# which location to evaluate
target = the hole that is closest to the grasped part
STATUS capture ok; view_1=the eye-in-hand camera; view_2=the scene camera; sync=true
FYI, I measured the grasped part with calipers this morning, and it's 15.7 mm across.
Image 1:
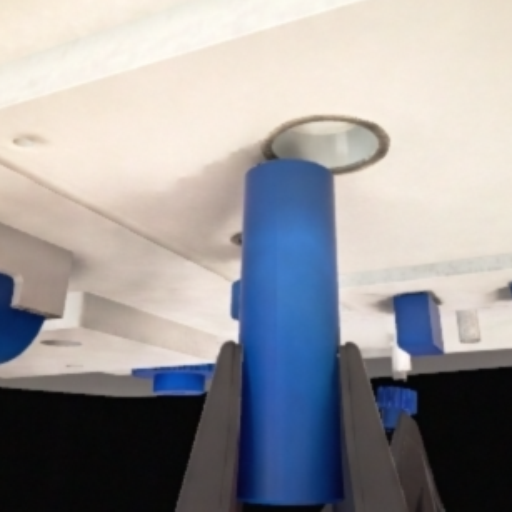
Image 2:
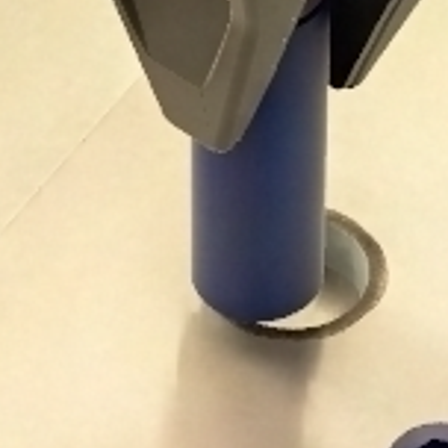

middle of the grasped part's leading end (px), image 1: (289,177)
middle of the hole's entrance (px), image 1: (324,148)
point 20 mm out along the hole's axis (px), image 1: (328,258)
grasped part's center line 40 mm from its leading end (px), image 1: (289,427)
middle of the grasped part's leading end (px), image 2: (257,275)
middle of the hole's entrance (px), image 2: (291,271)
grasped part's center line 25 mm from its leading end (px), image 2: (258,129)
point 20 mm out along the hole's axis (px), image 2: (293,155)
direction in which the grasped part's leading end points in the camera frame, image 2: [-0.07, 0.61, 0.79]
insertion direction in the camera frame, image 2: [-0.07, 0.62, 0.78]
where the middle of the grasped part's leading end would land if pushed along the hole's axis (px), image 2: (257,302)
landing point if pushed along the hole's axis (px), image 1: (288,152)
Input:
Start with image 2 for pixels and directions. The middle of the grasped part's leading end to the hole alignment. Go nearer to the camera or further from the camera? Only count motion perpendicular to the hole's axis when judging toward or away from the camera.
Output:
further
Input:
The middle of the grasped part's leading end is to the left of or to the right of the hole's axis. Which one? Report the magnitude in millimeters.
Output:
left, 4 mm
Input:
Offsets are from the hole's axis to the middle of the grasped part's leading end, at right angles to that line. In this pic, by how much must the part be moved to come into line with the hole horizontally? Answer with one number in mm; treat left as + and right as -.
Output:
-4 mm
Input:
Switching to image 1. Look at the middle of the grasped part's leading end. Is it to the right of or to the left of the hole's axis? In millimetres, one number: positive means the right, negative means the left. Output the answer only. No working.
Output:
-6
